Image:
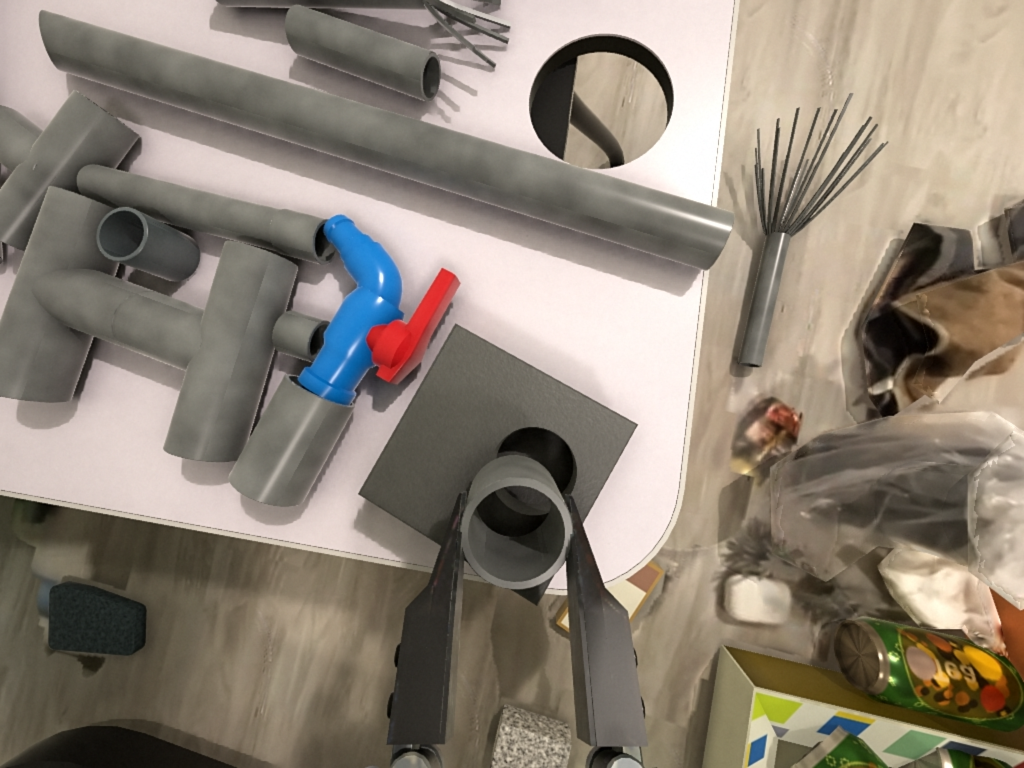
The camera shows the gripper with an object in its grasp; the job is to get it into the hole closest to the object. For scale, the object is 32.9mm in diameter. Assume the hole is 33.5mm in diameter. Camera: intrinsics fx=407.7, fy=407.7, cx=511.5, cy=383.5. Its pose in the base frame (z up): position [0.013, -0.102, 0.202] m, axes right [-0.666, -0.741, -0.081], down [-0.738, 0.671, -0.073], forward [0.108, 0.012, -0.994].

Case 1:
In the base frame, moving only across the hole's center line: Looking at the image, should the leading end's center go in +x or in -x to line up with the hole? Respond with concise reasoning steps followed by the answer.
Move right ≈ 7.0 mm, along [-0.67, -0.74, 0.00]
Move down in the image ≈ -9.7 mm, along [-0.74, 0.67, 0.00]
x: 7.0 × -0.67 + -9.7 × -0.74 = 2.5 mm
Answer: +x
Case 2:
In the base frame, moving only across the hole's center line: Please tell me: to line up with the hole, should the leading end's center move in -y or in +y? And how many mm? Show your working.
Move right ≈ 7.0 mm, along [-0.67, -0.74, 0.00]
Move down in the image ≈ -9.7 mm, along [-0.74, 0.67, 0.00]
y: 7.0 × -0.74 + -9.7 × 0.67 = -11.7 mm
Answer: -y, 11.7 mm
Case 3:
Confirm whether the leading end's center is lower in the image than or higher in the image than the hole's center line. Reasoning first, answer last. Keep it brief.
Leading end at x=513, y=499, hole at x=532, y=470
Gap along the axis ≈ 5.8 mm
Pushed straight in, it lands at x=514, y=496
Its miss has a component of 25.5 px down in the image
Scale that way ≈ 2.64 px/mm
Offset = 25.5 / 2.64 = 9.7 mm
Answer: Lower
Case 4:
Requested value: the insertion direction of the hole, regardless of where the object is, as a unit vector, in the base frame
[0.00, 0.00, -1.00]
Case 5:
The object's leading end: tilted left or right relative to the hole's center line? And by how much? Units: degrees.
Left, 6°
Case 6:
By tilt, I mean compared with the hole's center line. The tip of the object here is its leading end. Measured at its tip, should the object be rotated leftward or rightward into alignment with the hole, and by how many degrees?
Rightward, 6°
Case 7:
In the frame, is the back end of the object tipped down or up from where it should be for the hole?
down
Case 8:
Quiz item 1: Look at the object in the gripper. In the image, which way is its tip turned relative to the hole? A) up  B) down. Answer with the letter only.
A
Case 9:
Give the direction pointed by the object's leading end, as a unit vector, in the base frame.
[0.14, 0.01, -0.99]
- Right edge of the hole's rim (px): x=577, y=471
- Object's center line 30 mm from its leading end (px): x=516, y=529
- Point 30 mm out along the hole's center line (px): x=530, y=484
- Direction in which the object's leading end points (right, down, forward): [-0.02, -0.02, 1.00]
